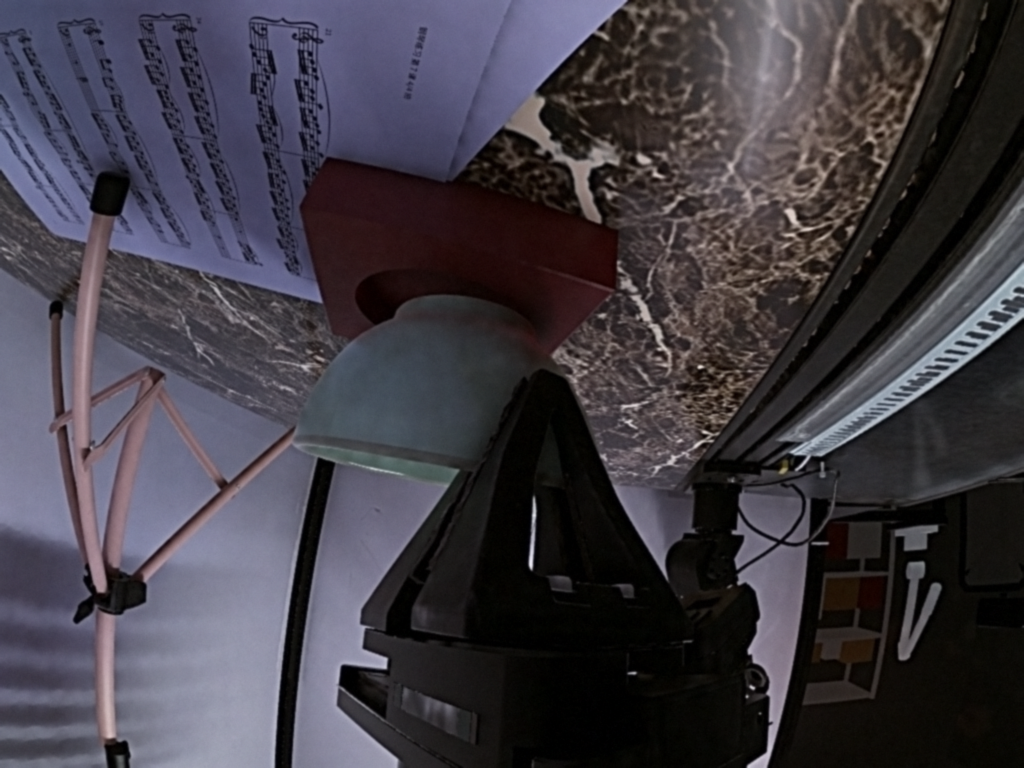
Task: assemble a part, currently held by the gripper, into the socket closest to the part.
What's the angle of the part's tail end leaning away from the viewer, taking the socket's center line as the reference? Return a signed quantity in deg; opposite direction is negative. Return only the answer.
2.6
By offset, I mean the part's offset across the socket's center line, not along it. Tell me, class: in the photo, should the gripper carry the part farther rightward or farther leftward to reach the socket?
It should carry it farther leftward.
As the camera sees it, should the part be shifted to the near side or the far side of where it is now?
the far side
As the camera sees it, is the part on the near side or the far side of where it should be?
the near side
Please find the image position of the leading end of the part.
(465, 326)
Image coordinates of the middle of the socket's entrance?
(440, 318)
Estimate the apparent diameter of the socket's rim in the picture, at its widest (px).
179
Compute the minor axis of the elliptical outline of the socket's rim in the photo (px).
78
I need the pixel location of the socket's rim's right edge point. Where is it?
(527, 339)
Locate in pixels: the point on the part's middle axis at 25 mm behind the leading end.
(455, 384)
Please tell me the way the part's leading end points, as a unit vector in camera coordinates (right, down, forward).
[0.12, -0.95, 0.28]
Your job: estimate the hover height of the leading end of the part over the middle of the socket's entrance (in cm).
0.3
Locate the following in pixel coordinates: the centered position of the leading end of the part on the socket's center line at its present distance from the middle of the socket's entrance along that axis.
(439, 325)
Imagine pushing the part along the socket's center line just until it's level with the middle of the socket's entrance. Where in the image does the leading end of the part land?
(466, 319)
